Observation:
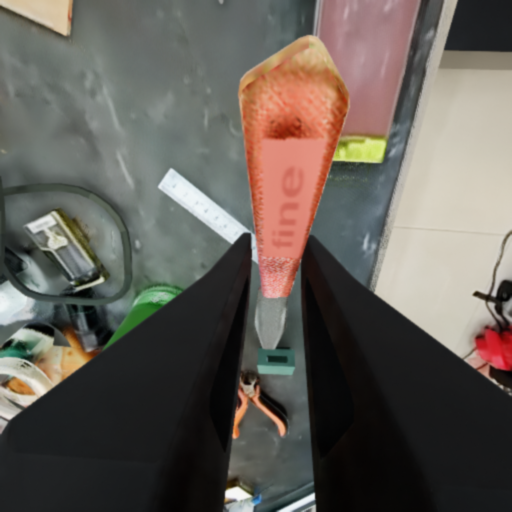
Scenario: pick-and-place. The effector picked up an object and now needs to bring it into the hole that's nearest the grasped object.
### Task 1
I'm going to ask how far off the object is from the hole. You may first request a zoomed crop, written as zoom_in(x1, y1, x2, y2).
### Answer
zoom_in(230, 310, 330, 410)
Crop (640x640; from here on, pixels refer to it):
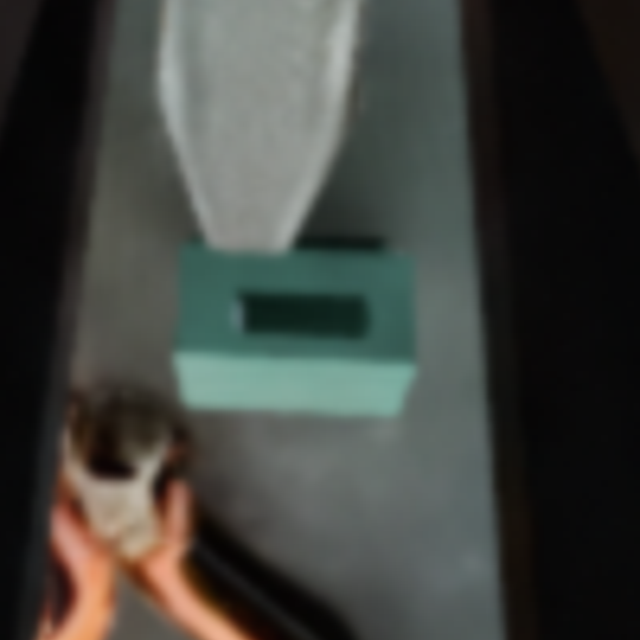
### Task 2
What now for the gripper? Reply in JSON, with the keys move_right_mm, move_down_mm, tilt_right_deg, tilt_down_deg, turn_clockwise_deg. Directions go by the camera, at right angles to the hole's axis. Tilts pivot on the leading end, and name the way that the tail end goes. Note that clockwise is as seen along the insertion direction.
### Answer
{"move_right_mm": 7.2, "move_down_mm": -0.7, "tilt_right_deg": -2, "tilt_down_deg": 1, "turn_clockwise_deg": 0}
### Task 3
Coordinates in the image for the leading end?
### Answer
(247, 245)
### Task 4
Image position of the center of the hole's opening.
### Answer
(301, 315)
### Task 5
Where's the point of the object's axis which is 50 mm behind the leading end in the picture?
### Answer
(262, 94)
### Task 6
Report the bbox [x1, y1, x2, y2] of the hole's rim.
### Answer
[233, 291, 369, 338]
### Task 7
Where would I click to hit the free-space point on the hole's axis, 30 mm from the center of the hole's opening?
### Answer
(307, 259)
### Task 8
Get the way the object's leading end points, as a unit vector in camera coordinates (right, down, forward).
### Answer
[0.01, 0.55, 0.83]
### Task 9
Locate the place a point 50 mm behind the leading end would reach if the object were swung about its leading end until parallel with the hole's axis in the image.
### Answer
(246, 104)
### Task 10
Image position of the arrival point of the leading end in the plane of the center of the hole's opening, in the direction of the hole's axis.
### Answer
(248, 321)
